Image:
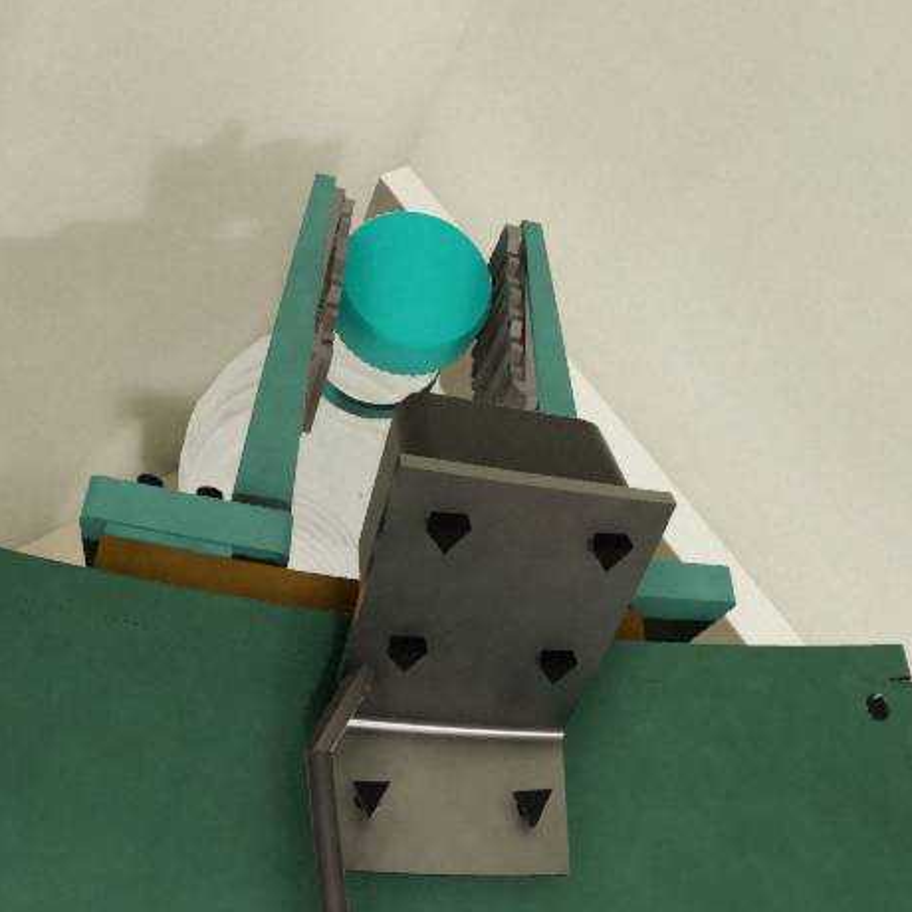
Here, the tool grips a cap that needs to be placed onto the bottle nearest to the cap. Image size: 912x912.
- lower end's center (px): (403, 304)
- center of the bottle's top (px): (387, 319)
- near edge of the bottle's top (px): (363, 371)
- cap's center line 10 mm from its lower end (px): (415, 280)
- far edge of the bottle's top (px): (410, 271)
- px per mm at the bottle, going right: 4.9
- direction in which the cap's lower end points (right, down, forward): [-0.29, 0.48, 0.83]
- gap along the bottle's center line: 4 mm
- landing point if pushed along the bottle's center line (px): (399, 313)
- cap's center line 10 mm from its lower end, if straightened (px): (417, 274)
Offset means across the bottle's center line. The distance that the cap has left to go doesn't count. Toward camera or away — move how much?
3 mm toward the camera.
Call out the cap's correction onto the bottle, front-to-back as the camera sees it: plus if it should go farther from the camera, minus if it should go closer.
-3 mm
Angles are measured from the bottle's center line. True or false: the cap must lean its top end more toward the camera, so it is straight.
False
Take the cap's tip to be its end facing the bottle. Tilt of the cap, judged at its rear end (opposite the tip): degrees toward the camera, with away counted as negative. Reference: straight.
8°
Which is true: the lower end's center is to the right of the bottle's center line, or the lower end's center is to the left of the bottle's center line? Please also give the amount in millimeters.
2 mm right
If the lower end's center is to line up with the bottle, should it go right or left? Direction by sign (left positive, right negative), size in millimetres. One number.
2
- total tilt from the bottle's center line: 8°
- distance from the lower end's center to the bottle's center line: 3 mm
